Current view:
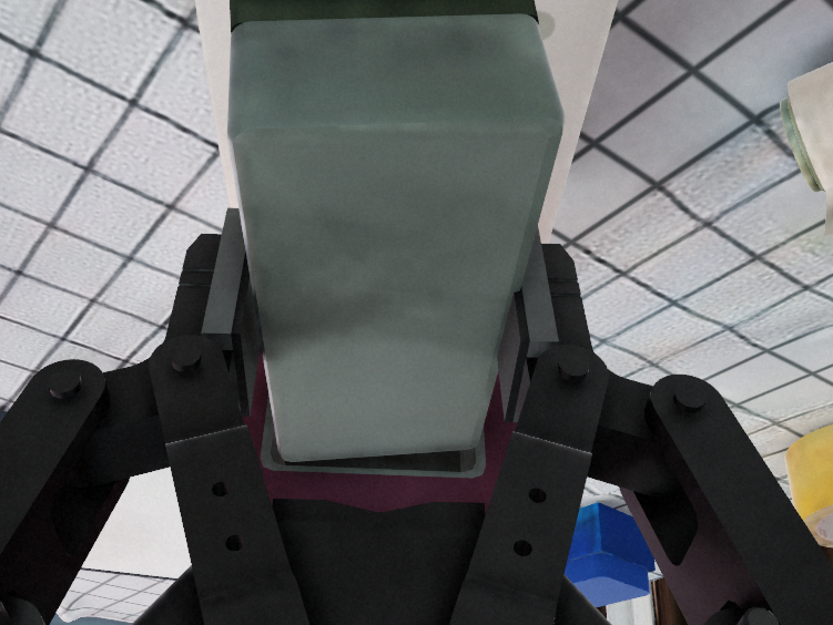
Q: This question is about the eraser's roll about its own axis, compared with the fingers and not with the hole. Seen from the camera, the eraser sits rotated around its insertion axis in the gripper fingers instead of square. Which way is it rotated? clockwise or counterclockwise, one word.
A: counterclockwise
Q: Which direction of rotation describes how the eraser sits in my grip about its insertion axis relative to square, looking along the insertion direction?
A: Counterclockwise
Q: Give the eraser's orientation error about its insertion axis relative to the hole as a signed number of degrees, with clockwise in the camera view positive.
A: -7°
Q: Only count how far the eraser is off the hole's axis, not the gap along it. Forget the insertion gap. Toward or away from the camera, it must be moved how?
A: Toward the camera
